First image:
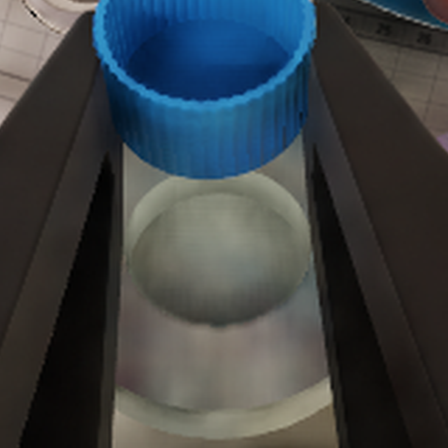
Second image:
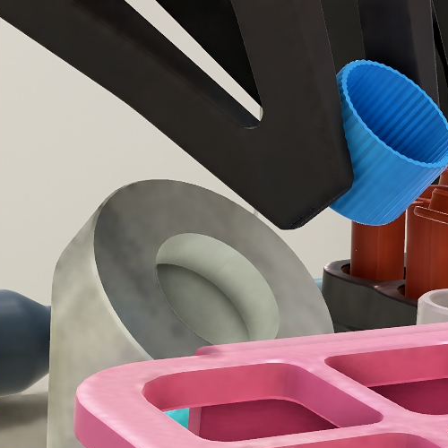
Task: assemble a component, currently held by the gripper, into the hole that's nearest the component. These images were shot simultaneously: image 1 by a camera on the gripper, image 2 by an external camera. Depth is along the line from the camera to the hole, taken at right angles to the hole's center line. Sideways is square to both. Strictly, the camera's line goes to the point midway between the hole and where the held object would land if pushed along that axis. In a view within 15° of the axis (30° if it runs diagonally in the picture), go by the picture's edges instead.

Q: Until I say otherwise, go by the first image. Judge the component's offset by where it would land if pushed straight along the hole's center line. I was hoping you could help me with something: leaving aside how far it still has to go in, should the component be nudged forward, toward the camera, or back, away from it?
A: forward

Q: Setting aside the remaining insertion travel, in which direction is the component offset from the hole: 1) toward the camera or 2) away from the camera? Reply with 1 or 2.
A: 2

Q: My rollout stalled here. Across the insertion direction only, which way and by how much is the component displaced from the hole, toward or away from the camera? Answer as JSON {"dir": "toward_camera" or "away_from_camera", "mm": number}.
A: {"dir": "away_from_camera", "mm": 1.7}
